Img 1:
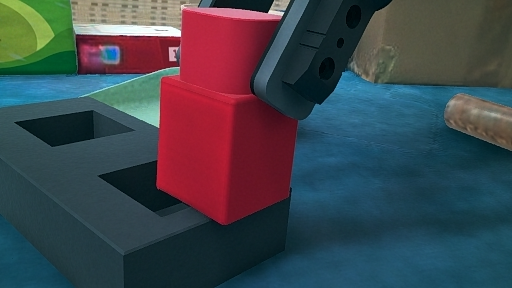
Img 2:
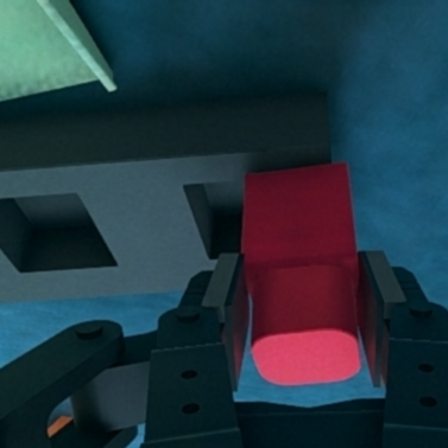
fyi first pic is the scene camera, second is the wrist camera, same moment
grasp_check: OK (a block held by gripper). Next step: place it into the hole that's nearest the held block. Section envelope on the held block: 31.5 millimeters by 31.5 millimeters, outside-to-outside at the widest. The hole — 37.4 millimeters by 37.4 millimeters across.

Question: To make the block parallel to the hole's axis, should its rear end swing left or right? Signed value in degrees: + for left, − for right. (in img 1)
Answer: 1

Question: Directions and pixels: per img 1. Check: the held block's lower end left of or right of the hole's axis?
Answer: Right

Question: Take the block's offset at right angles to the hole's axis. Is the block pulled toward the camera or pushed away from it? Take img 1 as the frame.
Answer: pulled

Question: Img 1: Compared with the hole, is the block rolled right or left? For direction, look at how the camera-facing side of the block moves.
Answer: Right

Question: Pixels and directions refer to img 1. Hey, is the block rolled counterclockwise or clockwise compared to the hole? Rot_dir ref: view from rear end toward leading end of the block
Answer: Counterclockwise

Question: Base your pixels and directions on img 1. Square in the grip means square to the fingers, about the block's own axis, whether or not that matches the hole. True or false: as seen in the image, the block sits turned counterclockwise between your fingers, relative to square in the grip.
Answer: True

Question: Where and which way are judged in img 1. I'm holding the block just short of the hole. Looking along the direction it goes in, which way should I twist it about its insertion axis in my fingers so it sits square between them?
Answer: Clockwise
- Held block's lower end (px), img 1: [223, 192]
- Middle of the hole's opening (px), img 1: [174, 180]
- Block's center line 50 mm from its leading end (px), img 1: [235, 40]
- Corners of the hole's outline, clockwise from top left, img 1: [96, 175], [183, 153], [250, 185], [161, 217]
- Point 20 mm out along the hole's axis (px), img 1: [175, 125]
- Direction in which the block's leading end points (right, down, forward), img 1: [-0.09, 0.94, 0.33]
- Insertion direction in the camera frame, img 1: [-0.08, 0.94, 0.34]
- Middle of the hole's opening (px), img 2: [251, 221]
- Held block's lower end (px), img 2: [302, 203]
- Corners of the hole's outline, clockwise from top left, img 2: [182, 184], [301, 175], [311, 252], [208, 259]
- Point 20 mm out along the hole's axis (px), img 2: [249, 268]
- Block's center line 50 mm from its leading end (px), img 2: [306, 334]
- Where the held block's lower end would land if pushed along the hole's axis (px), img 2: [302, 203]
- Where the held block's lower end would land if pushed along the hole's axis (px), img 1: [223, 193]
